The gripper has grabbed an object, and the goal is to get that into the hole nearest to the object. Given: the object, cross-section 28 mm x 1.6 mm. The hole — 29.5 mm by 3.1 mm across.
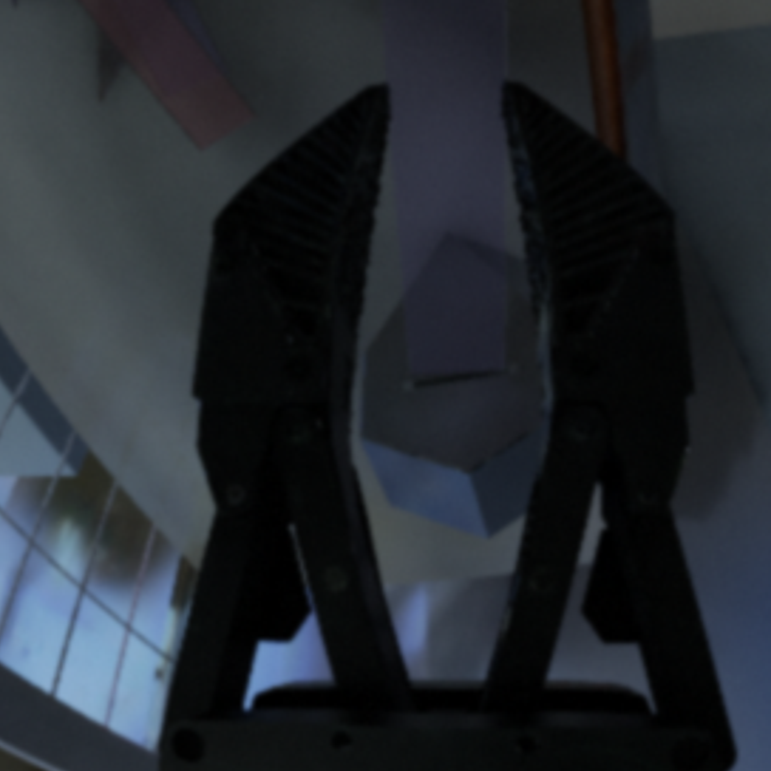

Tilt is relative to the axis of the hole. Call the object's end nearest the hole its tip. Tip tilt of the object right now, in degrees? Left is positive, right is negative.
+9°
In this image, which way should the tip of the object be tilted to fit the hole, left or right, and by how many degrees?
Right, 9 degrees
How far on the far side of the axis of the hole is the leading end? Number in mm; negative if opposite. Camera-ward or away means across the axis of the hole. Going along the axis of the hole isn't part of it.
-0.4
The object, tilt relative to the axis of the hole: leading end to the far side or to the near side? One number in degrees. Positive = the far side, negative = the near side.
-2
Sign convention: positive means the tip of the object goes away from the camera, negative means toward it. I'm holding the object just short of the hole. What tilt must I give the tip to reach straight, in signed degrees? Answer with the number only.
2
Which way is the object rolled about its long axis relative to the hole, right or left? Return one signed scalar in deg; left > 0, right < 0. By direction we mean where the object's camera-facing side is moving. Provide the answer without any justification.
1
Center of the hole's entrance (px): (460, 377)
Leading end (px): (457, 372)
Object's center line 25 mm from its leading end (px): (454, 307)
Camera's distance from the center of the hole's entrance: 21.6 cm
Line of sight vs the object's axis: 47 degrees
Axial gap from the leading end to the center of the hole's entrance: 2.6 mm
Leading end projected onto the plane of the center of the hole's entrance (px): (459, 378)
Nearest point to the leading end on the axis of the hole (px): (458, 371)
